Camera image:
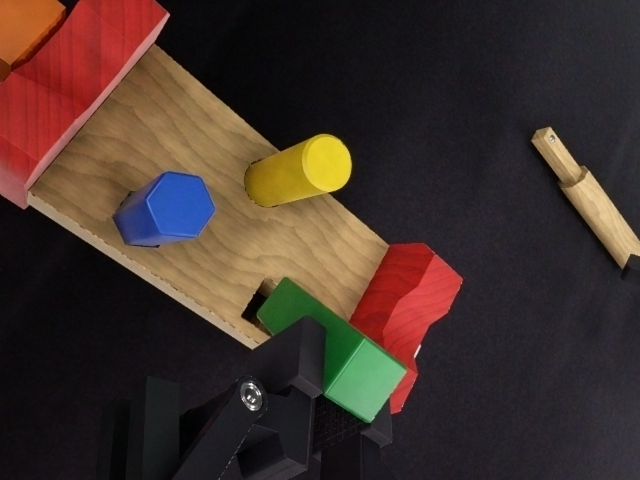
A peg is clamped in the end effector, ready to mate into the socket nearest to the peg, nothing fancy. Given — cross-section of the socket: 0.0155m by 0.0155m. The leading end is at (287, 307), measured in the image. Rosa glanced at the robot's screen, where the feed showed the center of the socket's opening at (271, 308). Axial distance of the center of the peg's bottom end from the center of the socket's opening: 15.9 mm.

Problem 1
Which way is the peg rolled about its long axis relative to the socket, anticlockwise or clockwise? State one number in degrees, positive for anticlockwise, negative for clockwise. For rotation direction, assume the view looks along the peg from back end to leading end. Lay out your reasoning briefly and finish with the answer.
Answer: Across its leading end, its midline runs from (272, 327) to (302, 287)
Matched to the socket, that would run from (272, 327) to (302, 287)
So it's rolled about 0°
Answer: 0
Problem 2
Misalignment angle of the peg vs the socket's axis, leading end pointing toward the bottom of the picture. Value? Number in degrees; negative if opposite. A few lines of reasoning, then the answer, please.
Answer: Leading end at (287, 307)
50 mm back along its center line: (360, 374)
If it were straight, that would be at (385, 323)
The difference has a component of 54.7 px toward the bottom of the picture
At about 4.6 px/mm, that's 54.7 / 4.6 = 11.9 mm
Its back end leans asin(11.9 / 50) = 14° that way, so its leading end points toward the top of the picture
Answer: -14
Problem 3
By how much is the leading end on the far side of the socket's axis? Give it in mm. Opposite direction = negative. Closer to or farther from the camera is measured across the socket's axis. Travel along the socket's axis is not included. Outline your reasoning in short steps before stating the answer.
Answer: Leading end at (287, 307), socket at (271, 308)
Gap along the axis ≈ 15.9 mm
Pushed straight in, it lands at (266, 303)
Its miss has a component of 5.7 px nearer to the camera
Scale that way ≈ 2.74 px/mm
Offset = 5.7 / 2.74 = 2.1 mm
Answer: -2.1
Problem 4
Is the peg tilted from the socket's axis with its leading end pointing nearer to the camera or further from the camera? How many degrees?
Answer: 4 degrees further
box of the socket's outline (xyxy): [240, 276, 299, 340]
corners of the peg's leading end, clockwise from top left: (284, 274), (319, 300), (290, 339), (253, 314)
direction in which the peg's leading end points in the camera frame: [-0.38, -0.18, 0.91]
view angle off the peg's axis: 26 degrees
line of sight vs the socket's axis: 25 degrees
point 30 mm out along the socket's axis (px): (314, 316)
